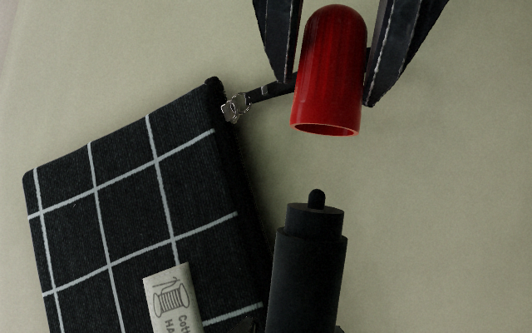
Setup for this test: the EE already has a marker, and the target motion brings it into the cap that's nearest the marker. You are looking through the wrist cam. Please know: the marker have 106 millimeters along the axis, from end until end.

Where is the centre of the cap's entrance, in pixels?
[324, 130]
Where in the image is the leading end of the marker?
[318, 188]
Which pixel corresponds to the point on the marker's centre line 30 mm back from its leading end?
[303, 299]
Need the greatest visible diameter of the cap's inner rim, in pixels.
60 px
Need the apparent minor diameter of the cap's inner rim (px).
10 px
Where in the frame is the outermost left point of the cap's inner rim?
[294, 126]
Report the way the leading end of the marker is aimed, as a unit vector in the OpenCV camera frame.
[0.12, -0.99, -0.09]
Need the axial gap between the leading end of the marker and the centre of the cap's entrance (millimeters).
16.9 mm
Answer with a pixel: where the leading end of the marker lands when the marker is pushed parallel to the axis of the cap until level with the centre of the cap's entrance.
[325, 125]
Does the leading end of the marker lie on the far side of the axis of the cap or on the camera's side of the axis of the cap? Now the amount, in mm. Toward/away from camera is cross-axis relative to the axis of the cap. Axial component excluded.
Camera's side, 7.2 mm
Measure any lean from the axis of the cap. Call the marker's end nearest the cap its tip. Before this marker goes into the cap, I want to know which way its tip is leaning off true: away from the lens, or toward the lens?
Toward the lens
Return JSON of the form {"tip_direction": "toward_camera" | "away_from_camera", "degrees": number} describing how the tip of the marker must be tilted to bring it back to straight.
{"tip_direction": "away_from_camera", "degrees": 10}
